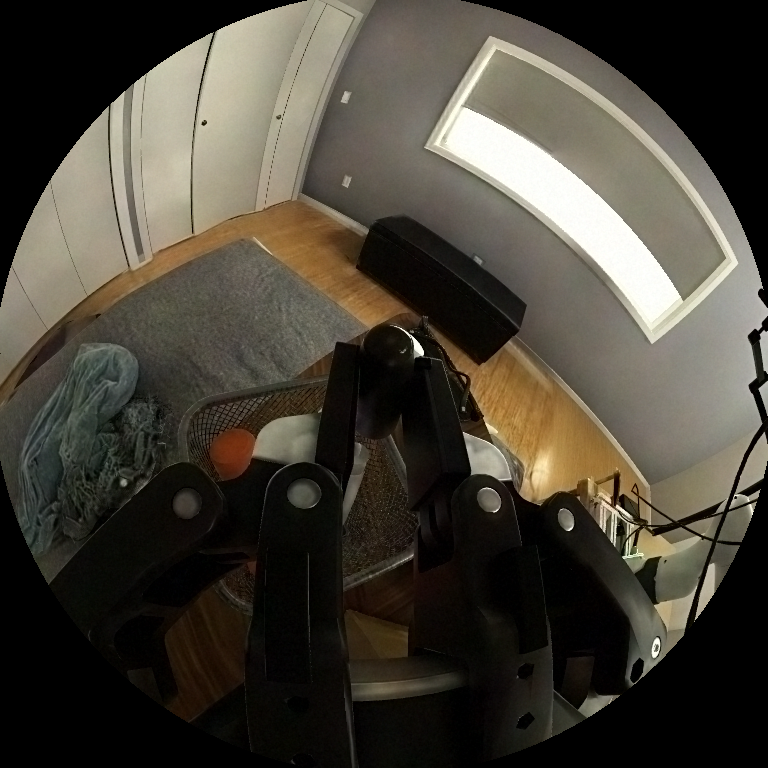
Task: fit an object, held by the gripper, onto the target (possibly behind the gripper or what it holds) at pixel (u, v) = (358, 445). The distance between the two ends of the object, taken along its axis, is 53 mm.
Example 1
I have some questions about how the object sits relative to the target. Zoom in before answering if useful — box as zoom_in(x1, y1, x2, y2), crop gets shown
zoom_in(330, 370, 440, 480)
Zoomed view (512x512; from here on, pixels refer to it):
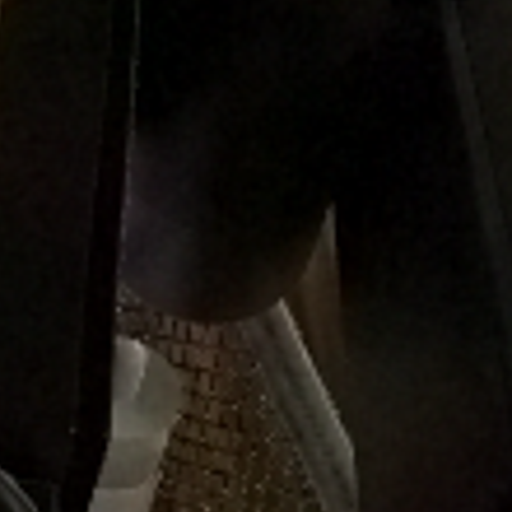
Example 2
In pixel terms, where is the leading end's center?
[209, 222]
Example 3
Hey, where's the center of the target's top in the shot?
[130, 352]
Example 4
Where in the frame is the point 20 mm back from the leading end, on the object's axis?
[228, 124]
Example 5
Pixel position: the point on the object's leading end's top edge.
[211, 123]
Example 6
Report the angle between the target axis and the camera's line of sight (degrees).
23
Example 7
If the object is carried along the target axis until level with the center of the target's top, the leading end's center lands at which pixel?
[133, 332]
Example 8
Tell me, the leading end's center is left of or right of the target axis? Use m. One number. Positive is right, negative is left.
0.000
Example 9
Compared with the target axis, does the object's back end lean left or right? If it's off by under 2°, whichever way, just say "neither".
Left
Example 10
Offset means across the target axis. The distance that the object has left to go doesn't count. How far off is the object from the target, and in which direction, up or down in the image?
2 mm up
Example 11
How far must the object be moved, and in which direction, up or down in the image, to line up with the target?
2 mm down
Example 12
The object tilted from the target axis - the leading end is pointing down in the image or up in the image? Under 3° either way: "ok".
Up
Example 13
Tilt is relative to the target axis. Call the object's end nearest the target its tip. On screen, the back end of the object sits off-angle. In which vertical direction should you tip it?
Up
